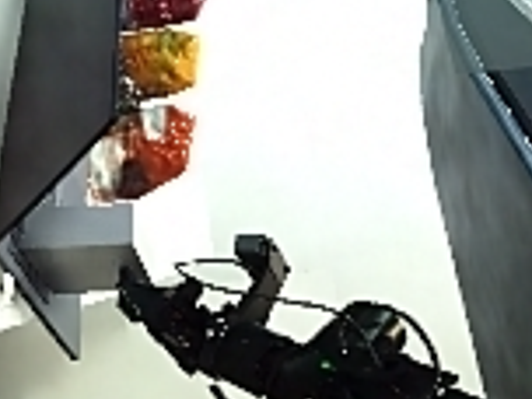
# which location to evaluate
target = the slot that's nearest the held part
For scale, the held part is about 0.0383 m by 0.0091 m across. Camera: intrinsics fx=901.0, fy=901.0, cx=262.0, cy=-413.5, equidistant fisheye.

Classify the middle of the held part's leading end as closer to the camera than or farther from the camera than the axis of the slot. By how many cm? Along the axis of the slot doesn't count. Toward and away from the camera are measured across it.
Can't tell exactly from this view: somewhere between 0.60 cm closer and 2.30 cm farther. A closer look or another angle would help.
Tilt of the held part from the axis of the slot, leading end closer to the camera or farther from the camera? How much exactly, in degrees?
Closer, 1°
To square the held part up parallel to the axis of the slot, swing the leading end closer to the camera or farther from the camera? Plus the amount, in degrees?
Farther, 1°
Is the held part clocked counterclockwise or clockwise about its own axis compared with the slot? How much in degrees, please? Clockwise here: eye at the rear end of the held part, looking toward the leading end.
Unclear from this view: probably between 21° clockwise and 16° counterclockwise. I'd look again from closer, or from another side.
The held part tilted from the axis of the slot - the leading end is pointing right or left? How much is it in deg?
Right, 4°
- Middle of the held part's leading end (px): (132, 276)
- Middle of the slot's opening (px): (120, 269)
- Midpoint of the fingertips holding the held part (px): (125, 294)
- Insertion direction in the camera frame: [-0.09, -0.32, 0.94]
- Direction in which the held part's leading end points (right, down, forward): [-0.03, -0.33, 0.95]
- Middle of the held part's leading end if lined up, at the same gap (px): (120, 272)
